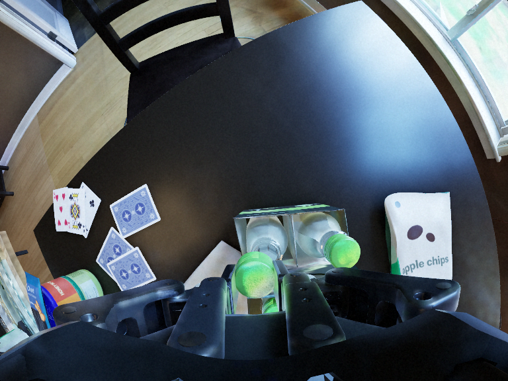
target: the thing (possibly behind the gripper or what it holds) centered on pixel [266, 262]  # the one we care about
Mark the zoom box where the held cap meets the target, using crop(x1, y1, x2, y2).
crop(200, 200, 300, 300)
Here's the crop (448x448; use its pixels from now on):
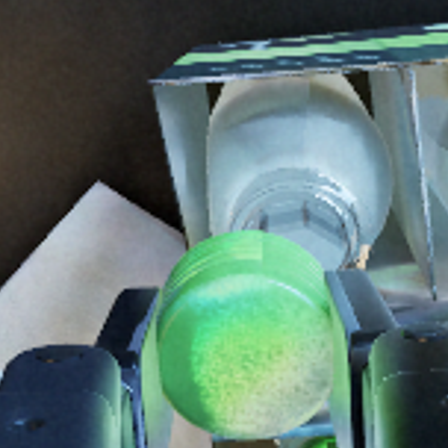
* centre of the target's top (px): [296, 279]
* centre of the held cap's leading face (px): [247, 311]
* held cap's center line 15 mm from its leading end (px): [246, 354]
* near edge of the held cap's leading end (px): [248, 229]
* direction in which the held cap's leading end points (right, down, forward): [0.02, -0.04, 1.00]
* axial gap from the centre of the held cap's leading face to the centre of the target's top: 15.9 mm
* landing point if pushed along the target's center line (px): [250, 278]

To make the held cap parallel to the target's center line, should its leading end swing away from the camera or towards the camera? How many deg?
away, 3°

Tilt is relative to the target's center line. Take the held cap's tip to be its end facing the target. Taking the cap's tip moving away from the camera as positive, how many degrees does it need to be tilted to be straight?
3°
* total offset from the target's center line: 7.4 mm
